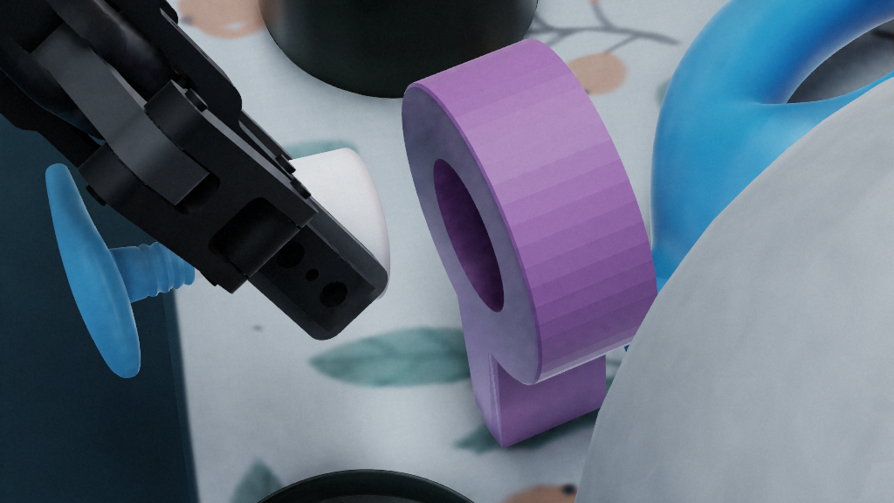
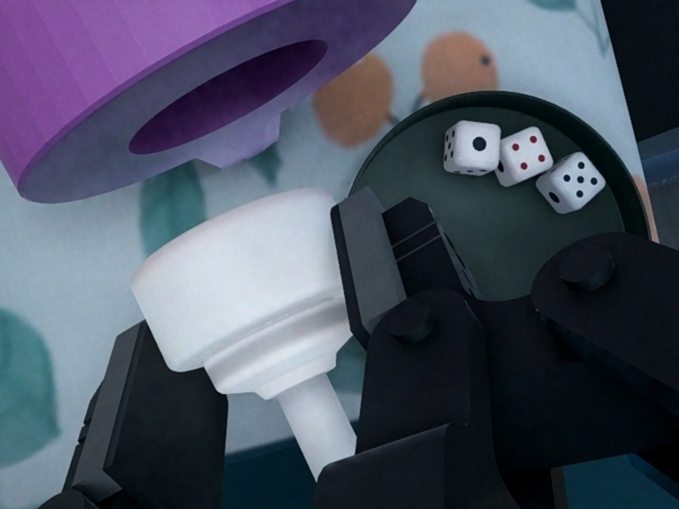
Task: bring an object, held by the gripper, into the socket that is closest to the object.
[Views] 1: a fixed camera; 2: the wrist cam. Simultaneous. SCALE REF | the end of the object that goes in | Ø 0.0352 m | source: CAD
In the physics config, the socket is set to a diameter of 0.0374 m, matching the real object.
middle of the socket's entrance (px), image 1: [468, 235]
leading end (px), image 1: [362, 223]
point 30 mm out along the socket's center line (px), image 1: [347, 284]
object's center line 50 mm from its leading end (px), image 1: [152, 270]
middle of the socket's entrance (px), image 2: [230, 99]
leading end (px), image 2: [232, 239]
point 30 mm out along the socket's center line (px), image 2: [316, 256]
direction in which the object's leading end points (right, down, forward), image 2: [-0.44, -0.88, 0.16]
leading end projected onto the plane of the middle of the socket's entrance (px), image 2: [169, 124]
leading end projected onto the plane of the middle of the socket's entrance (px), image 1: [446, 190]
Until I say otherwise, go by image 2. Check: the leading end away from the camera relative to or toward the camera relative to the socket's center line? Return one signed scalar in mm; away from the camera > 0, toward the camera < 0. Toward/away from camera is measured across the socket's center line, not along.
-4.8
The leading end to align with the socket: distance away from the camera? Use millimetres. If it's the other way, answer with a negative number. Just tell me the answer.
4.8
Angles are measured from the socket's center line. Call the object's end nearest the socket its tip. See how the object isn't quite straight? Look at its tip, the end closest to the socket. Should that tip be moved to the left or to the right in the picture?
Left
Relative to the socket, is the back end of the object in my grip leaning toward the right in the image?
No
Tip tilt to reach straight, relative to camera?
10.5° toward the camera.
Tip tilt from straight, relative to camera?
10.5° away from the camera.
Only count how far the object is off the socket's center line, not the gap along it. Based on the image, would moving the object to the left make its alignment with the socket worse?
Yes
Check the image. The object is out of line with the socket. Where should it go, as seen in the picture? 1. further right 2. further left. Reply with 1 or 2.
1
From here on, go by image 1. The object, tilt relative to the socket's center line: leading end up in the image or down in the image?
down
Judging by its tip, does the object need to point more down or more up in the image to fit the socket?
up
